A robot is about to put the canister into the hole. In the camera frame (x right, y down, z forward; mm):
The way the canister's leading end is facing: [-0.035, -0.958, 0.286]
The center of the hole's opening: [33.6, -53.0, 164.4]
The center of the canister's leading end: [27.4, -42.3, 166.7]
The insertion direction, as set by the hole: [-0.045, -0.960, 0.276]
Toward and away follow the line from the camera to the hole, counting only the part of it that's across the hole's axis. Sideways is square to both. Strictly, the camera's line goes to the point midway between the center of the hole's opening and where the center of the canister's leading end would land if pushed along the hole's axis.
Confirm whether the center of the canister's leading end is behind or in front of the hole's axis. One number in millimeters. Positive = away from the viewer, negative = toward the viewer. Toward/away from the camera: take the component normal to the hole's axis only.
4

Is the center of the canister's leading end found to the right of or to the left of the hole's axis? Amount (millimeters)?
8 mm left

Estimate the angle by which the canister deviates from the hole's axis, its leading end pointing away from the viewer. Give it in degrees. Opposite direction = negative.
0.7
